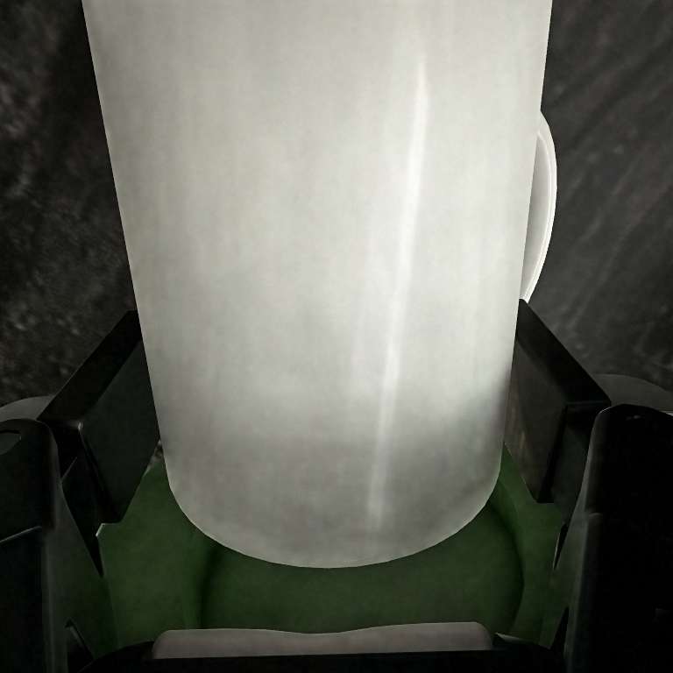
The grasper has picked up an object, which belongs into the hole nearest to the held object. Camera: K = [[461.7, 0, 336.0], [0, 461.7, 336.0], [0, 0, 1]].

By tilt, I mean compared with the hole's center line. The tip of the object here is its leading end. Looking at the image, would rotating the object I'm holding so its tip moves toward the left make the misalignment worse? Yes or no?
Yes
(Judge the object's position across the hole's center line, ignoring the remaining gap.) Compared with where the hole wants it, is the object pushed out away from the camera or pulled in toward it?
Pushed out
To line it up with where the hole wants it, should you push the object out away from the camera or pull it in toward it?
Pull in
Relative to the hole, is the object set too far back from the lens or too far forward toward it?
Too far back from the lens, 11.7 mm.
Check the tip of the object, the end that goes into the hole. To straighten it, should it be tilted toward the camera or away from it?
Away from it
